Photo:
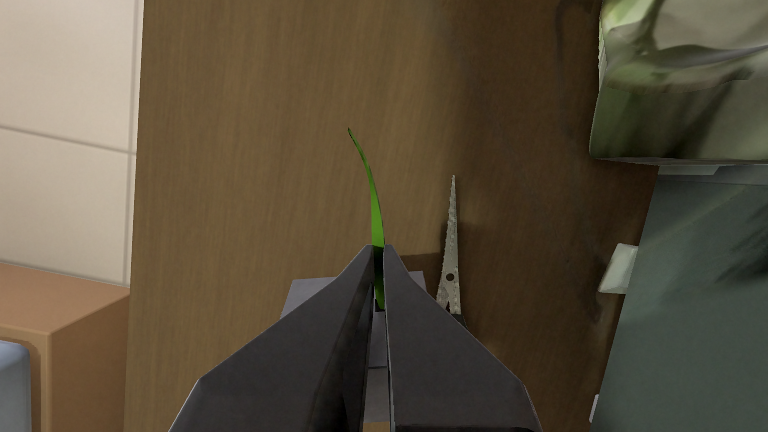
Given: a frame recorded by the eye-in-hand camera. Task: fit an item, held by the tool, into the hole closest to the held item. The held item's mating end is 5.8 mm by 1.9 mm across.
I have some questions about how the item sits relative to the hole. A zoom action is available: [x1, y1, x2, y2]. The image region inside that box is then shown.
[330, 240, 430, 340]
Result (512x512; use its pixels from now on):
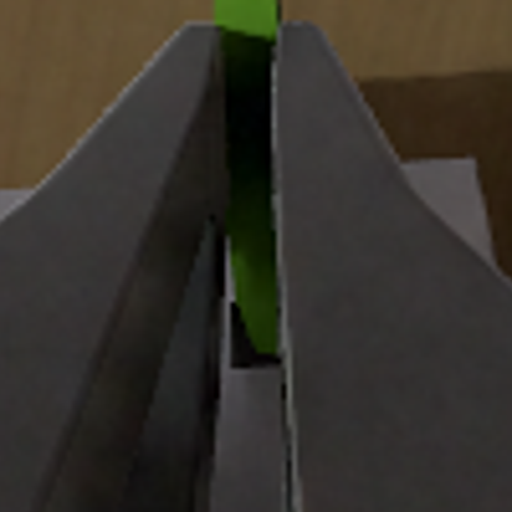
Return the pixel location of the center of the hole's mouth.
[292, 330]
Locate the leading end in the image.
[269, 344]
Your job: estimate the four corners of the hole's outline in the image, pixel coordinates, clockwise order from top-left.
[229, 301], [353, 293], [359, 360], [229, 369]
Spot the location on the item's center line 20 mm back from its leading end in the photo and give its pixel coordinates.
[254, 182]
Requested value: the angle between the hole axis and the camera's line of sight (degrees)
41
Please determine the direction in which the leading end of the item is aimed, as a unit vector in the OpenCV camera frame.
[0.06, 0.84, 0.55]
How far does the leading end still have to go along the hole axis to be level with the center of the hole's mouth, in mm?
2.1 mm
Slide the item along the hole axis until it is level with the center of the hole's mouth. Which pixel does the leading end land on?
[271, 360]
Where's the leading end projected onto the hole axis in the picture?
[291, 314]
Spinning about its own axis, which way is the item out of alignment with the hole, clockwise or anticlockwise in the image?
It's out clockwise.
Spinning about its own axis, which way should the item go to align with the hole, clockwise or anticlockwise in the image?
It should go anticlockwise.
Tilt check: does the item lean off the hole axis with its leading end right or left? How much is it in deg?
1° left
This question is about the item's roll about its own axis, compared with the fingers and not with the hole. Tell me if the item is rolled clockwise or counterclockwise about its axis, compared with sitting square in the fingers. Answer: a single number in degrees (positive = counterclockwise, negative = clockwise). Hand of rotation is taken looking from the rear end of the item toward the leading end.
-7
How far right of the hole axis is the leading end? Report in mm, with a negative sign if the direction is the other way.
-2.2
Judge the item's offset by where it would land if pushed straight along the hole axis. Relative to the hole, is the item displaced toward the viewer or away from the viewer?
Toward the viewer
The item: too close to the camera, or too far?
Too close
